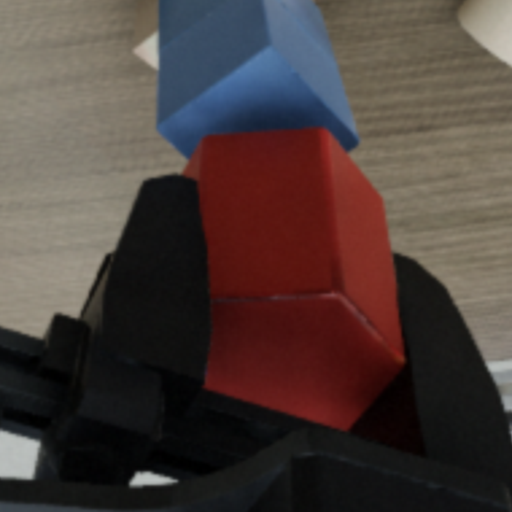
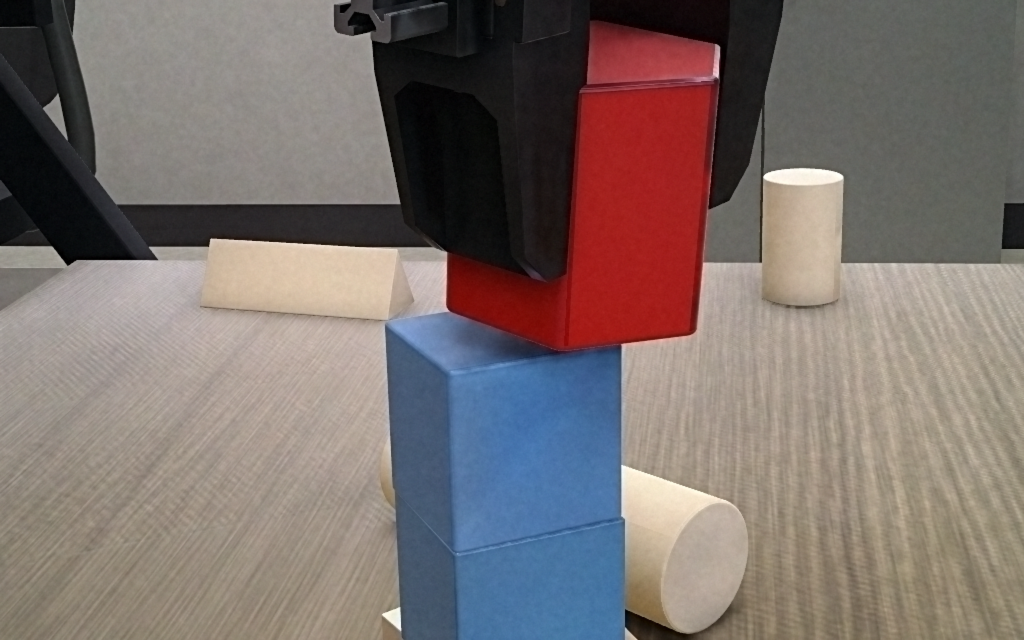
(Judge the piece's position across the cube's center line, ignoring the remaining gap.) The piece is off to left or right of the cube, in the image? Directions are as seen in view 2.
Right

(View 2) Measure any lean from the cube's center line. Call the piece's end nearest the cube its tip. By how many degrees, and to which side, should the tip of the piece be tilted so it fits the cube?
4° to the right

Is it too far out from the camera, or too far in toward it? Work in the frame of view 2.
Too far in toward the camera, 1.0 mm.

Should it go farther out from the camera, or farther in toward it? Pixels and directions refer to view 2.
Farther out from the camera, 1.0 mm.

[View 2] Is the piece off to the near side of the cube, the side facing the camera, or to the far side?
near

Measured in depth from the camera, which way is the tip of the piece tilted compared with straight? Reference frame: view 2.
Away from the camera

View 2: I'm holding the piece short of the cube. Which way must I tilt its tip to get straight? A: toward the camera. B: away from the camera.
A
